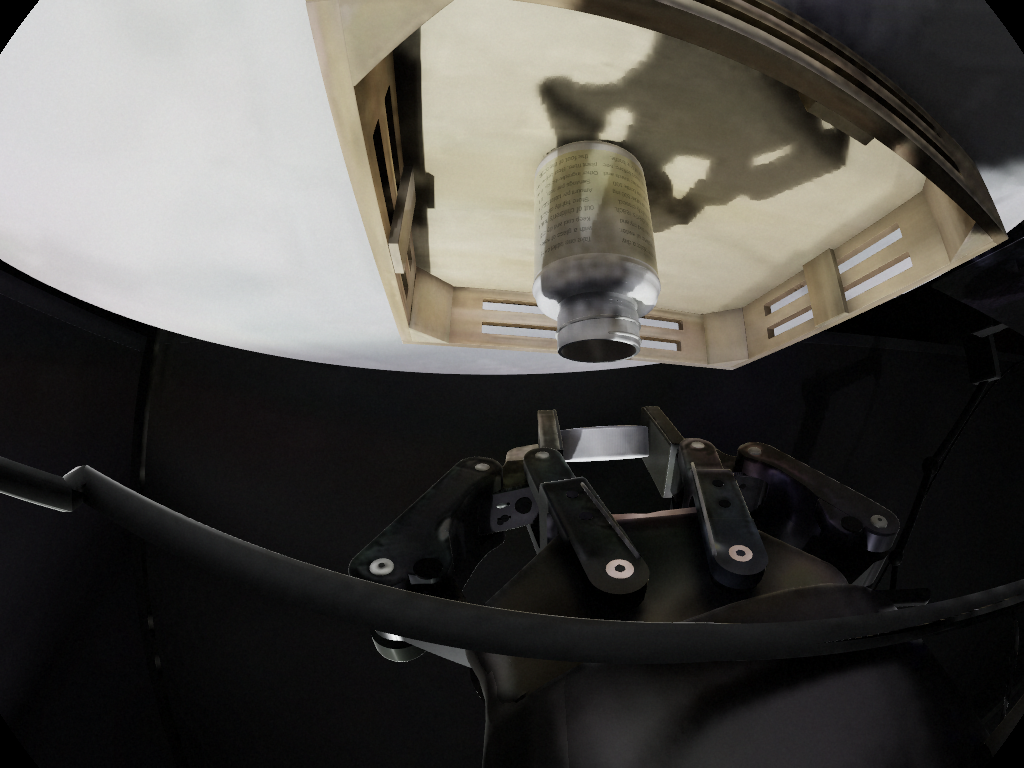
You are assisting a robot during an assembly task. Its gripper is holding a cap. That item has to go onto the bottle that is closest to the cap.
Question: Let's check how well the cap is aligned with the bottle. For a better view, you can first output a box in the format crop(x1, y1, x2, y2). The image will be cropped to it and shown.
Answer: crop(490, 320, 670, 500)
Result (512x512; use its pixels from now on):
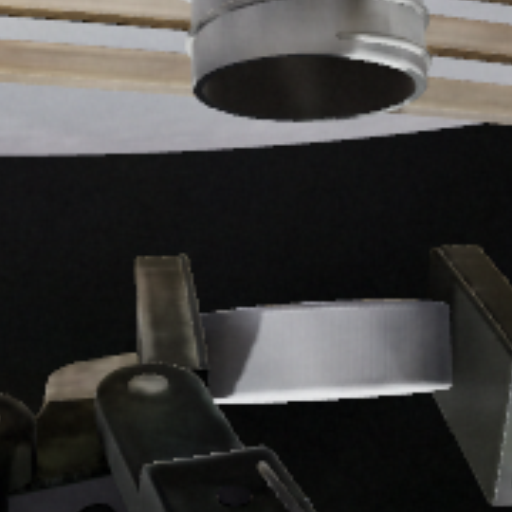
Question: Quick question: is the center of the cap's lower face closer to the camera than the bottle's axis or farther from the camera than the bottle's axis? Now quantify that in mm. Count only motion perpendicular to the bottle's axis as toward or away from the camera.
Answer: 2 mm farther
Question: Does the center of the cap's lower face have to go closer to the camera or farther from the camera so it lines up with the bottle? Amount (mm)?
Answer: 2 mm closer
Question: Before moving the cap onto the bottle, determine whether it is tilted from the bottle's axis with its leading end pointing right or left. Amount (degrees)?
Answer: 3° left
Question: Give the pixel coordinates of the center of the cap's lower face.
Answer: (312, 316)
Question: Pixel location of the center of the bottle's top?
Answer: (309, 90)
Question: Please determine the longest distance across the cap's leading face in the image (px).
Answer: 280
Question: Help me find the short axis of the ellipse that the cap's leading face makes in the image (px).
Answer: 26
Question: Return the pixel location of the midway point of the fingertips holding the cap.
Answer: (306, 312)
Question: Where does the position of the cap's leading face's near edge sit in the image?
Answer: (312, 302)
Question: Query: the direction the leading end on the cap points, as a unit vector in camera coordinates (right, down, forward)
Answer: [-0.03, -0.98, 0.21]
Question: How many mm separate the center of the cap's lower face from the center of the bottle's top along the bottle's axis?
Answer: 33 mm
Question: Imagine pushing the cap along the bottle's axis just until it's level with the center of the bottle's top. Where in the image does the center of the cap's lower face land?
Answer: (309, 95)
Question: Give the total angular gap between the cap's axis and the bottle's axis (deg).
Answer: 3
